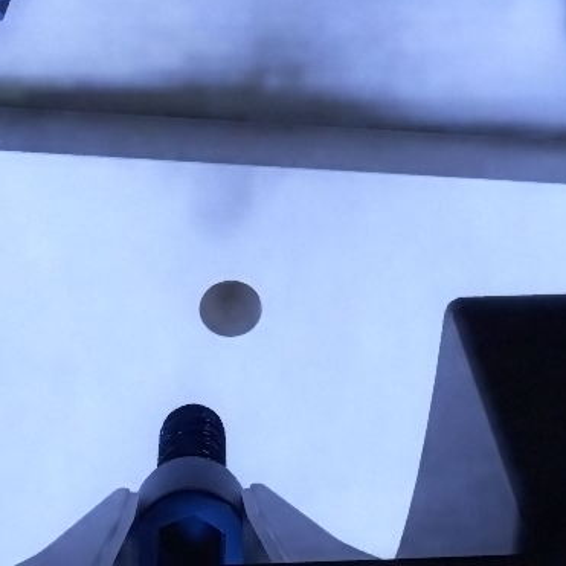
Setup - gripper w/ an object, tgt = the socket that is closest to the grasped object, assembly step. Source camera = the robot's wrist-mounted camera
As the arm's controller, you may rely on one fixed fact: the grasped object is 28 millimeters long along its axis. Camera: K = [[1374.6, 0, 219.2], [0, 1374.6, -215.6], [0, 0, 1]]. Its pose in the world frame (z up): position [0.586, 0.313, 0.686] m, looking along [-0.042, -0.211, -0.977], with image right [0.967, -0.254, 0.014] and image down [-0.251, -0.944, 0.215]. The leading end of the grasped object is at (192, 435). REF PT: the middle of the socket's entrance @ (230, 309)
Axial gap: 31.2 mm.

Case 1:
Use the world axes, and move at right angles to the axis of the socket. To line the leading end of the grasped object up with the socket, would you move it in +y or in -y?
-y
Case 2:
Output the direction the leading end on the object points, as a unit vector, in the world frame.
[-0.07, -0.25, -0.96]
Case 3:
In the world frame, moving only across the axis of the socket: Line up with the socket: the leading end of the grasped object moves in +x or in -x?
+x
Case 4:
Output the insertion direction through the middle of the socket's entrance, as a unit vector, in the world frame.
[0.00, 0.00, -1.00]
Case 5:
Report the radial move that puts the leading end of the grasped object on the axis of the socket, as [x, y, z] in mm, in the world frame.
[4.4, -4.5, 0.0]
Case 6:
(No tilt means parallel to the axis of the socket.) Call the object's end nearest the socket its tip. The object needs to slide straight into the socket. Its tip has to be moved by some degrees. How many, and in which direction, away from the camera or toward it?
15 degrees, toward the camera.
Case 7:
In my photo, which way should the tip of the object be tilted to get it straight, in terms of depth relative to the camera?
Toward the camera
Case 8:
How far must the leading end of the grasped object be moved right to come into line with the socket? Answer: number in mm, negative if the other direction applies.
5.3
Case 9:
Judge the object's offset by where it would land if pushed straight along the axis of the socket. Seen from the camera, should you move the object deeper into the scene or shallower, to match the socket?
Deeper
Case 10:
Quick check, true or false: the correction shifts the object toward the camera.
False
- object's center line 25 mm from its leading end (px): (190, 536)
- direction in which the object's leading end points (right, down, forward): [-0.01, 0.05, 1.00]
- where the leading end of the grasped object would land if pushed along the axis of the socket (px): (193, 289)
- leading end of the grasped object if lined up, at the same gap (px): (236, 457)
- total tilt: 15°
